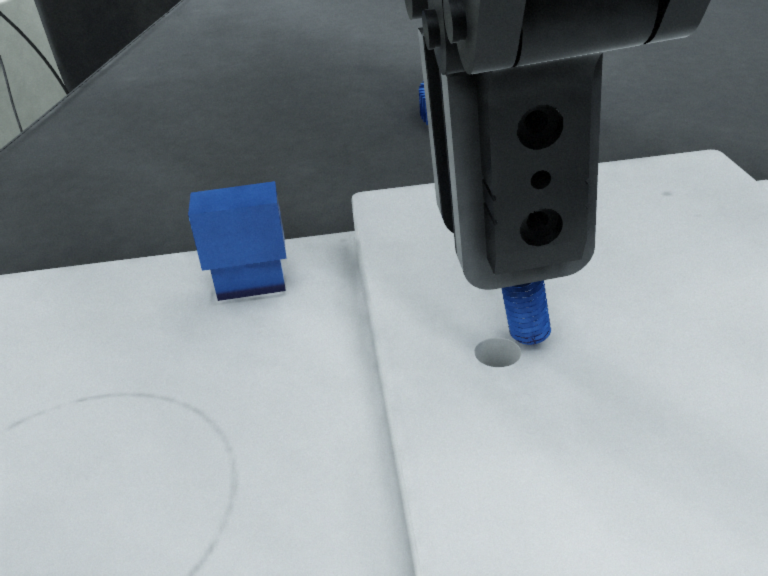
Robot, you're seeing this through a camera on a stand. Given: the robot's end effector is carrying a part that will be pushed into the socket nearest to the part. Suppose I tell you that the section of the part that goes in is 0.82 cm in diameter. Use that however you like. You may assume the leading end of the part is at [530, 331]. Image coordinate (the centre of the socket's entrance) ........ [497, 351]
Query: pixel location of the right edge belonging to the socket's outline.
[520, 352]

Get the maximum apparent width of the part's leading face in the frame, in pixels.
42 px

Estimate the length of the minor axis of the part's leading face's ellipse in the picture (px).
28 px

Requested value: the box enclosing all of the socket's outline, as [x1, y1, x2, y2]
[475, 337, 520, 366]

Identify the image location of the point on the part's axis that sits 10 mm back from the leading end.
[523, 293]

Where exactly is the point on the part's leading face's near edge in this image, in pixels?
[530, 346]

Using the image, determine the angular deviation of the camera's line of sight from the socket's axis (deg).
50 degrees

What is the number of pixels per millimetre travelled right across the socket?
5.1

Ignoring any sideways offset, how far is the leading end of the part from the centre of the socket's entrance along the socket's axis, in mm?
1.7 mm

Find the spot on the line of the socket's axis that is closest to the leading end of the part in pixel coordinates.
[497, 344]

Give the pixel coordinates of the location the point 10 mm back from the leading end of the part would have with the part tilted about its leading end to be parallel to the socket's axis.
[532, 290]

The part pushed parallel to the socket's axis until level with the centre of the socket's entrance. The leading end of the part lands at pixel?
[530, 338]

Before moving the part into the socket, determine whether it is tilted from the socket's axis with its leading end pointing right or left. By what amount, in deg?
right, 9 degrees

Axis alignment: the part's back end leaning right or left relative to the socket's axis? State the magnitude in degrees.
left, 9 degrees

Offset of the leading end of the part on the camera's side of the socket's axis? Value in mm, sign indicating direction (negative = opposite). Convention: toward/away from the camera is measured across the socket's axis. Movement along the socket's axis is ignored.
-4.7

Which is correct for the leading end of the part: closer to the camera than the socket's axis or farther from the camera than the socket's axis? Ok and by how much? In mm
farther, 4.7 mm

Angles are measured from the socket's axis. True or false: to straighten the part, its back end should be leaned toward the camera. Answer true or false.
false

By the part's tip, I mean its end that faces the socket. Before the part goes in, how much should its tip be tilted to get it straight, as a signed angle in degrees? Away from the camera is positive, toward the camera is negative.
-6°

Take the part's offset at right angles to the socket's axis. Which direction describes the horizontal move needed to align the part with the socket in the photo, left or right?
Left
